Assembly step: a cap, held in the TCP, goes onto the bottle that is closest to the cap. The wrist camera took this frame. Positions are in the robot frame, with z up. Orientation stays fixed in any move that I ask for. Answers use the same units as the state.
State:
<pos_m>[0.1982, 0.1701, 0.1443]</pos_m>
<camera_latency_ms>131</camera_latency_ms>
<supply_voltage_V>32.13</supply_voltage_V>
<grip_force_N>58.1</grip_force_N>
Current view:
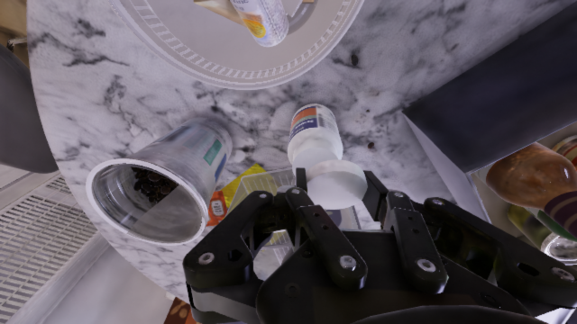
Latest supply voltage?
32.13 V
